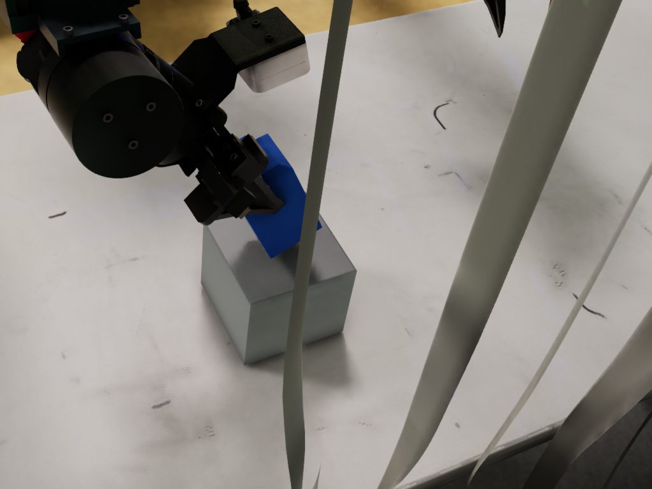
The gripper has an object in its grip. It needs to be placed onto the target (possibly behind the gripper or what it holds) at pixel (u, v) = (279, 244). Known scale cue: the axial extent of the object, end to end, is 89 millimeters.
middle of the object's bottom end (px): [284, 225]
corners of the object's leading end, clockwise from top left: [247, 222], [297, 192], [322, 227], [270, 259]
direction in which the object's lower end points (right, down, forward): [0.29, 0.57, 0.76]
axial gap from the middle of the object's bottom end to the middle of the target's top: 23.5 mm
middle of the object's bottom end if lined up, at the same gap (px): [282, 224]
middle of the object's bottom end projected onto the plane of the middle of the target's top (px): [281, 245]
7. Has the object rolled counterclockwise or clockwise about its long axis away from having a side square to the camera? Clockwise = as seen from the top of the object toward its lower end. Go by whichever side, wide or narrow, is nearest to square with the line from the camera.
counterclockwise
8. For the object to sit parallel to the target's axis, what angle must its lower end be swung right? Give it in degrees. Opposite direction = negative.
-24
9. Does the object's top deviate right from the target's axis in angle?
no
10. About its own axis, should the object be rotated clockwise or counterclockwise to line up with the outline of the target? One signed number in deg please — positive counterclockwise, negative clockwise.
0
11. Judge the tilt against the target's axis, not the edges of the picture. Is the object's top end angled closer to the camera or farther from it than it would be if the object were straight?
It's angled closer to the camera.
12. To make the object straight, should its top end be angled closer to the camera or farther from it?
It should be angled farther from the camera.
